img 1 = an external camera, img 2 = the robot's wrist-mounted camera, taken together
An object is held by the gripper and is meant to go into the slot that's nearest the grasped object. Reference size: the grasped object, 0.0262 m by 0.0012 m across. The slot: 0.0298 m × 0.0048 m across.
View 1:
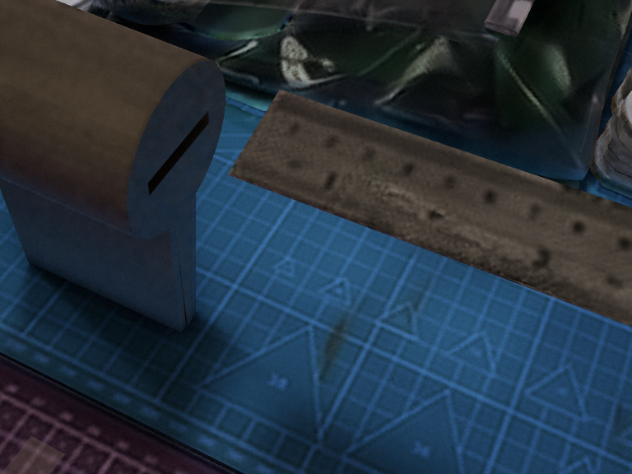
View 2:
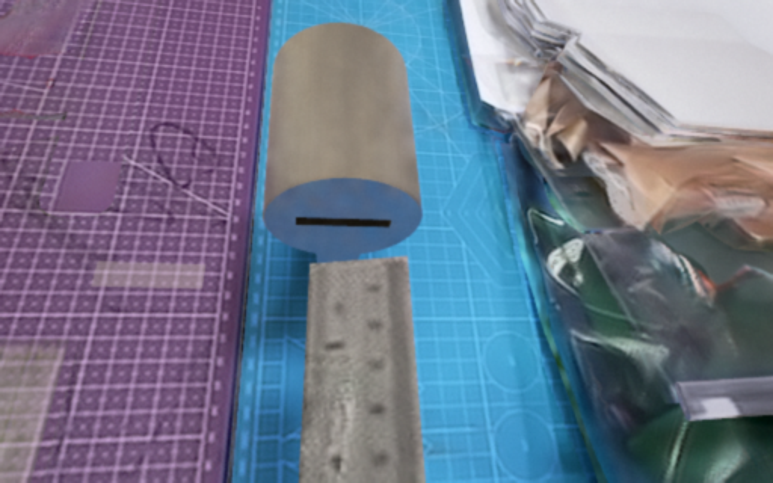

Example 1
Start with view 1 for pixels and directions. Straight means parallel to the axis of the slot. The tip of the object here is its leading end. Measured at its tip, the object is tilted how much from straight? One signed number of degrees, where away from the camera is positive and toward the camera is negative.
+5°
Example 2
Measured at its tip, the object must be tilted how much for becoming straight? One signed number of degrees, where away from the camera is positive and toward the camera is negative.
-5°
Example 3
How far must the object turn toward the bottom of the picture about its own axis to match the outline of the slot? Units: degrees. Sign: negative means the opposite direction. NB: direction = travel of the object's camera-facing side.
-14
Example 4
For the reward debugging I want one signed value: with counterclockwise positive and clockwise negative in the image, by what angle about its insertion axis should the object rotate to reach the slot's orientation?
-14°
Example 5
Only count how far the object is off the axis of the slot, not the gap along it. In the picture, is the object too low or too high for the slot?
It's too high in the picture.
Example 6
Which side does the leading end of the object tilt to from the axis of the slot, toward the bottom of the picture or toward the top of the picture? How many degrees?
down, 2 degrees
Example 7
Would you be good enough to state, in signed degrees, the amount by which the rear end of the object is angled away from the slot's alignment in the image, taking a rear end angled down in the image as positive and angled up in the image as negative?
-2°
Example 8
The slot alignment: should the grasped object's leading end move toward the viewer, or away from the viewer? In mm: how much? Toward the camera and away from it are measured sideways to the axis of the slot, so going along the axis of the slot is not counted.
away, 10 mm
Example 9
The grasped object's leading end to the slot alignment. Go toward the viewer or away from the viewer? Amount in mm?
away, 10 mm
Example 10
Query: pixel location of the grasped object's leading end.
(255, 131)
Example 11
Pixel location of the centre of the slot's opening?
(179, 151)
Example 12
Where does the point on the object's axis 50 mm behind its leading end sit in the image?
(449, 200)
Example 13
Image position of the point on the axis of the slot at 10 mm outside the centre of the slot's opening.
(213, 165)
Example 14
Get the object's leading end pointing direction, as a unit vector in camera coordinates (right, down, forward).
[-0.89, -0.34, 0.29]
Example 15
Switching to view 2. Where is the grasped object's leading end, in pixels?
(358, 260)
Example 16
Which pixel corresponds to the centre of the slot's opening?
(344, 222)
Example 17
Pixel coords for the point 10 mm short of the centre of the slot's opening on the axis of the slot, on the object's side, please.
(344, 251)
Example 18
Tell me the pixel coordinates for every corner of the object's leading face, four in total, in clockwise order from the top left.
(309, 263), (407, 255), (407, 258), (310, 266)
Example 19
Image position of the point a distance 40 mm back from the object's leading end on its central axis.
(360, 419)
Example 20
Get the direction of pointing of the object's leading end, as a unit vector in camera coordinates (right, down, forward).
[-0.04, -0.85, 0.53]
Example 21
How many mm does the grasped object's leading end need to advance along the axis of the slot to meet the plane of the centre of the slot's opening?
20 mm
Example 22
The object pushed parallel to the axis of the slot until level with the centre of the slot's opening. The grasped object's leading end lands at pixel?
(356, 196)
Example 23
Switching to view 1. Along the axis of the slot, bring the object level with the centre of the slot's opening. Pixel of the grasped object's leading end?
(182, 102)
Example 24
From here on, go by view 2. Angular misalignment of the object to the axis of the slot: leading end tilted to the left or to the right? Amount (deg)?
right, 1 degree
